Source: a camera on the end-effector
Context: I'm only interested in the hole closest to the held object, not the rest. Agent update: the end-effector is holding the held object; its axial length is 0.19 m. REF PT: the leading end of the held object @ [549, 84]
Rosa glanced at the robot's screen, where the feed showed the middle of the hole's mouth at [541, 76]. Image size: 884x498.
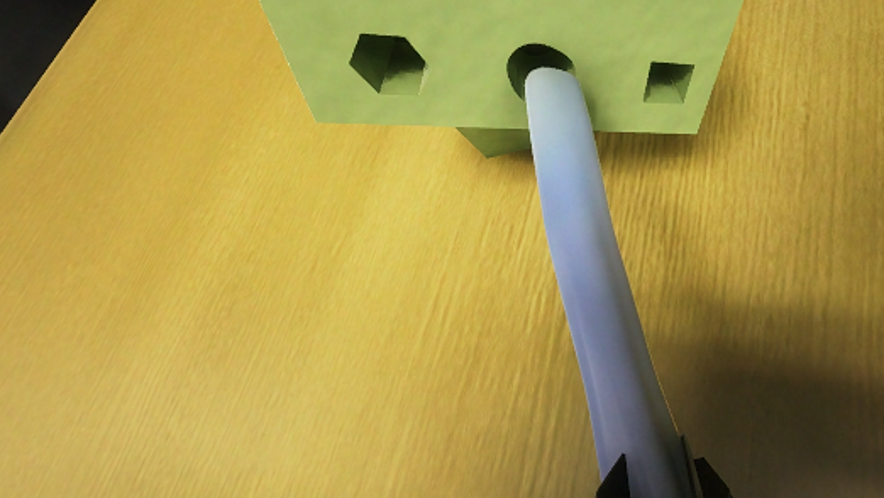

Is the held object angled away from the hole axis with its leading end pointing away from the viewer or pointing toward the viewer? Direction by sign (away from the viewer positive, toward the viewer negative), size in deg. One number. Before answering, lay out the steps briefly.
Leading end at [549, 84]
50 mm back along its center line: [588, 249]
If it were straight, that would be at [567, 236]
The difference has a component of 16.9 px away from the viewer
At about 3.18 px/mm, that's 16.9 / 3.18 = 5.3 mm
Its back end leans asin(5.3 / 50) = 6° that way, so its leading end points toward the viewer
Final answer: -6
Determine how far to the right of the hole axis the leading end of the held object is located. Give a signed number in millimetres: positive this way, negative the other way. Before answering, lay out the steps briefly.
Leading end at [549, 84], hole at [541, 76]
Gap along the axis ≈ 1.5 mm
Pushed straight in, it lands at [549, 81]
Its miss has a component of 7.3 px to the right
Scale that way ≈ 3.97 px/mm
Offset = 7.3 / 3.97 = 1.8 mm
Final answer: 1.8
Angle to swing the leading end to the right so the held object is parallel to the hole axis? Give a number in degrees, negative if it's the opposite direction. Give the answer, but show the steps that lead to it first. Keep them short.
Leading end at [549, 84]
50 mm back along its center line: [588, 249]
If it were straight, that would be at [567, 236]
The difference has a component of 20.1 px to the right
At about 5.25 px/mm, that's 20.1 / 5.25 = 3.8 mm
Its back end leans asin(3.8 / 50) = 4° that way, so its leading end points to the left
Final answer: 4
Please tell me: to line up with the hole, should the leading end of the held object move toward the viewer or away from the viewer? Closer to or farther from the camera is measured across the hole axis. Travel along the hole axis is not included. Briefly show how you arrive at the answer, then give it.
Leading end at [549, 84], hole at [541, 76]
Gap along the axis ≈ 1.5 mm
Pushed straight in, it lands at [549, 81]
Its miss has a component of 5.8 px away from the viewer
Scale that way ≈ 3.56 px/mm
Offset = 5.8 / 3.56 = 1.6 mm
Final answer: toward
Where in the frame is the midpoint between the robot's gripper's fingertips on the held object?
[648, 453]
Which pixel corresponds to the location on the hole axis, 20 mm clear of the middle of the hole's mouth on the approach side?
[546, 124]
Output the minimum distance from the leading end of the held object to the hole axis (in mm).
2.5
